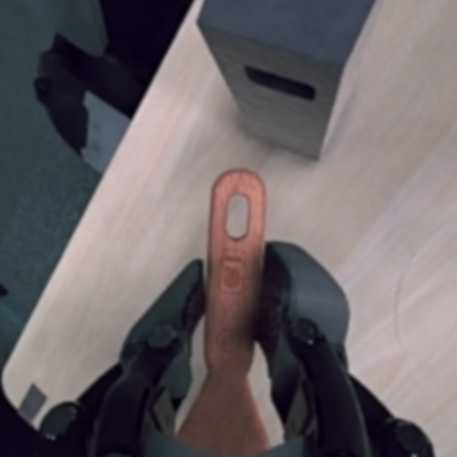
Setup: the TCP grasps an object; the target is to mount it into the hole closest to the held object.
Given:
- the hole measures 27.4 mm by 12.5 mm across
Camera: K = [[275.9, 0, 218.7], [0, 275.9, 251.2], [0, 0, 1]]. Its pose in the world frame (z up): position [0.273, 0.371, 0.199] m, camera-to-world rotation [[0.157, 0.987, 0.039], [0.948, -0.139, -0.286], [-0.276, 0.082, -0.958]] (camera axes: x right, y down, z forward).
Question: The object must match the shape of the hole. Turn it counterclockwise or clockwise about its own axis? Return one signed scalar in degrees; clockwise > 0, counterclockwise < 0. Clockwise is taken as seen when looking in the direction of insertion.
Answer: -14
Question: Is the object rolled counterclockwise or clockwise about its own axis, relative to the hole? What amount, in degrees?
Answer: 14° clockwise
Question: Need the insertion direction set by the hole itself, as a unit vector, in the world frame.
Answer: [-0.84, 0.55, 0.00]
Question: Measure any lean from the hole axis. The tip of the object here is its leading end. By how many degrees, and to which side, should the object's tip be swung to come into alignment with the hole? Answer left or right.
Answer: 20 degrees, right
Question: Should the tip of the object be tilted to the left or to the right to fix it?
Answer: The tip should be tilted to the right.
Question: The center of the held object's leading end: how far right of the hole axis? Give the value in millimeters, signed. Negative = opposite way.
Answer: -1
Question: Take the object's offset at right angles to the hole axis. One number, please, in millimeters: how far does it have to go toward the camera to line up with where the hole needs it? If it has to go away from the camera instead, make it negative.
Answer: +15 mm
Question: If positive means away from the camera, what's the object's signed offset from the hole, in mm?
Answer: +15 mm
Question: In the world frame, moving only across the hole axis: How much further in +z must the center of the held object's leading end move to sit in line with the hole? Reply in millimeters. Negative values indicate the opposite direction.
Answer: 14
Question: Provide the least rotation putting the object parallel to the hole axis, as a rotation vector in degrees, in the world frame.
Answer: [-2, -3, -19]
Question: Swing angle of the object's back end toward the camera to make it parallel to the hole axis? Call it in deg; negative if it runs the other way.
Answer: -1
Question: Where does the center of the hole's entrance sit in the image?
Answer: [279, 84]
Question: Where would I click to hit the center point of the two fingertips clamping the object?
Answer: [232, 264]
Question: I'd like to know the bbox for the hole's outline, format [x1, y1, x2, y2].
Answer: [243, 65, 315, 100]
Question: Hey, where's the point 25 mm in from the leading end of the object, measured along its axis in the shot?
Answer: [236, 226]
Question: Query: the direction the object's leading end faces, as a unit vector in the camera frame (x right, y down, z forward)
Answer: [0.06, -0.98, -0.17]
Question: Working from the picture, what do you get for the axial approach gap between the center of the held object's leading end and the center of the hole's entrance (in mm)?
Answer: 31
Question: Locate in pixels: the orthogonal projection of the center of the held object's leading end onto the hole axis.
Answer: [244, 166]
